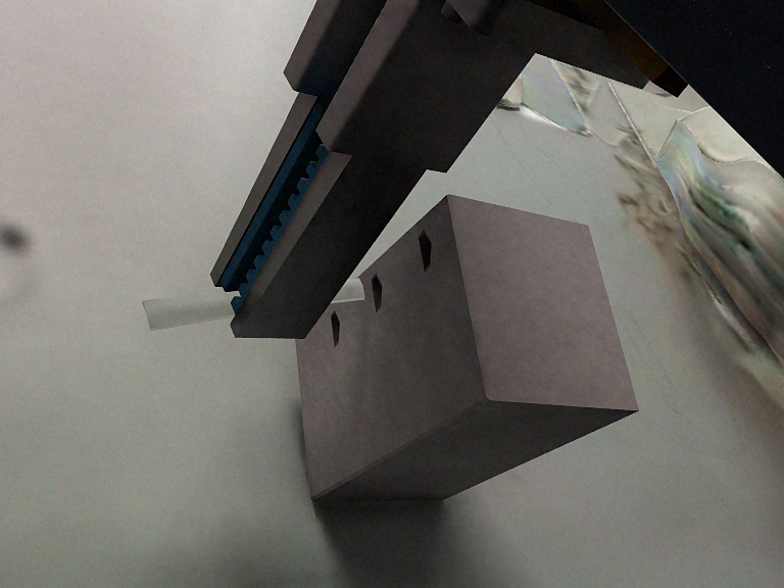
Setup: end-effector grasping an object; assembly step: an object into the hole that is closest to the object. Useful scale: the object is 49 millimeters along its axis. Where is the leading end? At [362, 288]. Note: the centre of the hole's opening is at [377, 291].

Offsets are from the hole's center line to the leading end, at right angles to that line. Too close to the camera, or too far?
Too far.

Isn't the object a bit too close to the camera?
No

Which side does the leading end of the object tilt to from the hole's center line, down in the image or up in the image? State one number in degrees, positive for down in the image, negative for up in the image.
-14
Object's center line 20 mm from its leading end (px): [280, 298]
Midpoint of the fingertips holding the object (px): [259, 303]
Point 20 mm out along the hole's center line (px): [297, 279]
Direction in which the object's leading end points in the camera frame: [0.86, -0.11, 0.49]
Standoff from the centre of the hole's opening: 2.6 mm
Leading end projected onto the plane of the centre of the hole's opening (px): [372, 289]
